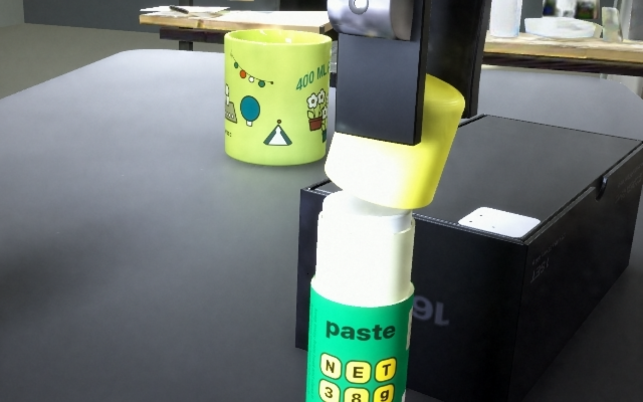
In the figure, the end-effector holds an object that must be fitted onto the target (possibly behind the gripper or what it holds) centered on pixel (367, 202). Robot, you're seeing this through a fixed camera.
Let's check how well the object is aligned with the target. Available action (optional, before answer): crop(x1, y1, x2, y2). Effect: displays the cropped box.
crop(270, 110, 440, 280)
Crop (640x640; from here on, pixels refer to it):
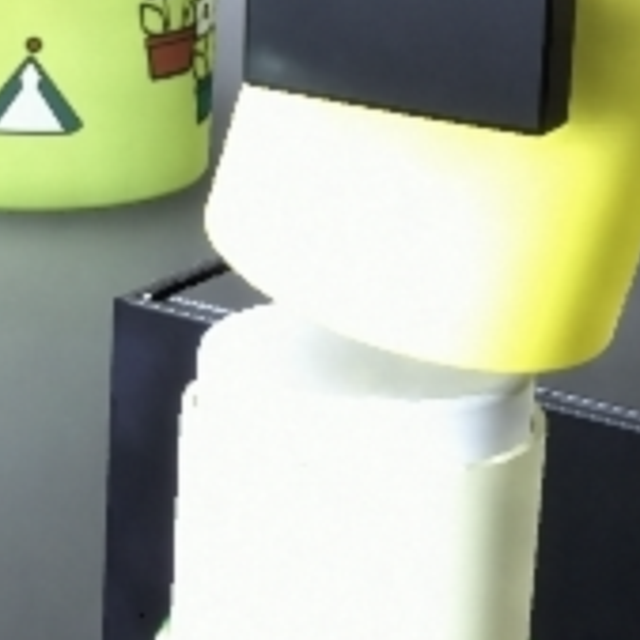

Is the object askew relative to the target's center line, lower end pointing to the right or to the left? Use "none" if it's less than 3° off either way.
left

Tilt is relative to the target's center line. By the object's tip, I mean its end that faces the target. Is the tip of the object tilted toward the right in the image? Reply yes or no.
no

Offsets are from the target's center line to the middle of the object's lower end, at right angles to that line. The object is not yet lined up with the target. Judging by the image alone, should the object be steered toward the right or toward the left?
Toward the left

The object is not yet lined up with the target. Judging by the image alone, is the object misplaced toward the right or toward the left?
Toward the right

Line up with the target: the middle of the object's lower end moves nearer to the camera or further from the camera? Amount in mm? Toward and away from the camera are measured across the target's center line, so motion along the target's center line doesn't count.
further, 1 mm

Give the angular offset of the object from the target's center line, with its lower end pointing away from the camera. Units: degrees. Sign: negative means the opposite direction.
5

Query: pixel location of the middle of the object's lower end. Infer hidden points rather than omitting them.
(409, 270)

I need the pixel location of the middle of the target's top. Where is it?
(367, 346)

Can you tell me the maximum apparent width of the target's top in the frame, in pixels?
340 px

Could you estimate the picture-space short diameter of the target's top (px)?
108 px

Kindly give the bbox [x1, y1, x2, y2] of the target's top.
[199, 294, 538, 404]

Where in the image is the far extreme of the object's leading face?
(417, 195)

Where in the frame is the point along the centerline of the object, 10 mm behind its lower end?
(449, 147)

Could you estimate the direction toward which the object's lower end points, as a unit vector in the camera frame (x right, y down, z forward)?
[-0.25, 0.87, 0.41]

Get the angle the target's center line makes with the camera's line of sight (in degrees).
71°

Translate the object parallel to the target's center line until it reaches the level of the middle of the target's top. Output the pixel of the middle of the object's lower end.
(403, 352)
